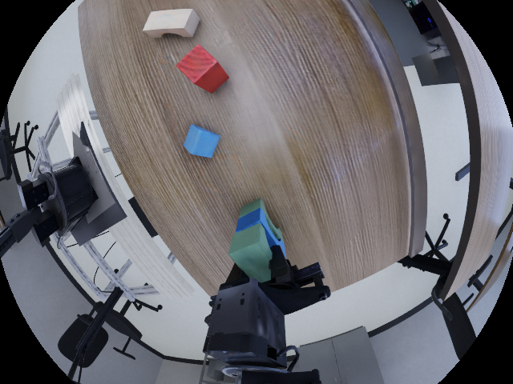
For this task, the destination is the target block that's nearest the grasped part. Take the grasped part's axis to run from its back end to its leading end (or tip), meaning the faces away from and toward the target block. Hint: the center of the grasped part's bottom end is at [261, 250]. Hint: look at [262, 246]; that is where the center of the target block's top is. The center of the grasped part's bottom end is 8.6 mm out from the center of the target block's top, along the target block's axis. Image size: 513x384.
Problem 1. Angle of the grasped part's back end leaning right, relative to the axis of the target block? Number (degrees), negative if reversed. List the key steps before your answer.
Leading end at [261, 250]
30 mm back along its center line: [260, 271]
If it were straight, that would be at [260, 271]
The difference has a component of 0.0 px left
At about 1.15 px/mm, that's 0.0 / 1.15 = 0.0 mm
Its back end leans asin(0.0 / 30) = 0° that way
Answer: 0
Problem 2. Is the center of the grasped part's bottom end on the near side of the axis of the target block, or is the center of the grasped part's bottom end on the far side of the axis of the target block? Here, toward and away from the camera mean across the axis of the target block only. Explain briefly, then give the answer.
Leading end at [261, 250], target block at [262, 246]
Gap along the axis ≈ 8.6 mm
Pushed straight on, it lands at [261, 245]
Its miss has a component of 1.6 px to the near side
Scale that way ≈ 0.74 px/mm
Offset = 1.6 / 0.74 = 2.2 mm
Answer: near side
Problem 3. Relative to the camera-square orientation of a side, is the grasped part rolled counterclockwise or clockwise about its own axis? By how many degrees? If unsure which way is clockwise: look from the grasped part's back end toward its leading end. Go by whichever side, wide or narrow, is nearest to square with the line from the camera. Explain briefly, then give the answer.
Across its leading end, its midline runs from [248, 255] to [274, 245]
Square to the camera, that would run from [246, 250] to [276, 250]
So it's rolled about 29° counterclockwise
Answer: counterclockwise, 29°
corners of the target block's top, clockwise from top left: [234, 232], [260, 219], [287, 259], [263, 268]
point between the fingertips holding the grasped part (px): [263, 257]
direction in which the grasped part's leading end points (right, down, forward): [0.04, -0.37, 0.93]
